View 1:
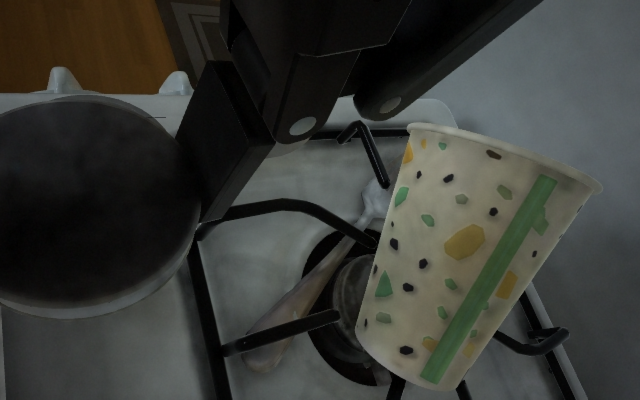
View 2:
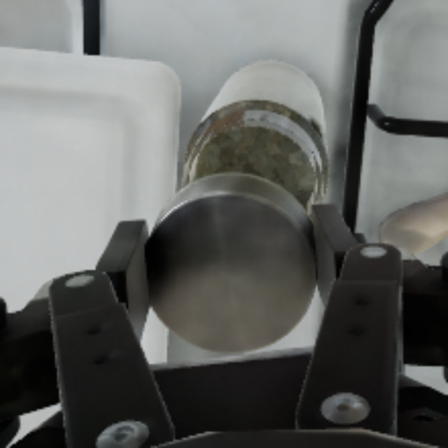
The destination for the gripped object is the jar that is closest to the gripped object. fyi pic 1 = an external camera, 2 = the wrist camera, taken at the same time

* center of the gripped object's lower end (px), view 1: (89, 216)
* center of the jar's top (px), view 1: (97, 158)
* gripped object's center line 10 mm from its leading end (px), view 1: (86, 199)
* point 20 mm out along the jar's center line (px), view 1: (92, 111)
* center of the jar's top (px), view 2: (252, 188)
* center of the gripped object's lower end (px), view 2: (234, 251)
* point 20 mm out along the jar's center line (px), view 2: (245, 218)
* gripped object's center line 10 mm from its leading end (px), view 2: (230, 268)
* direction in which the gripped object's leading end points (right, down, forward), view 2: [0.02, -0.20, 0.98]
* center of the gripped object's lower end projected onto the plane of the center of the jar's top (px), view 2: (236, 245)
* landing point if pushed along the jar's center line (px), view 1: (90, 222)
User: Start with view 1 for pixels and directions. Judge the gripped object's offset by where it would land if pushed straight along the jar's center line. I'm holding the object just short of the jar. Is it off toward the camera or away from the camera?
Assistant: It's off toward the camera.
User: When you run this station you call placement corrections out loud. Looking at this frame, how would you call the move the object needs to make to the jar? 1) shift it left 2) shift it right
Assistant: 2
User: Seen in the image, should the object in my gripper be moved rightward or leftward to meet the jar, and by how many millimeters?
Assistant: Rightward, 3.0 mm
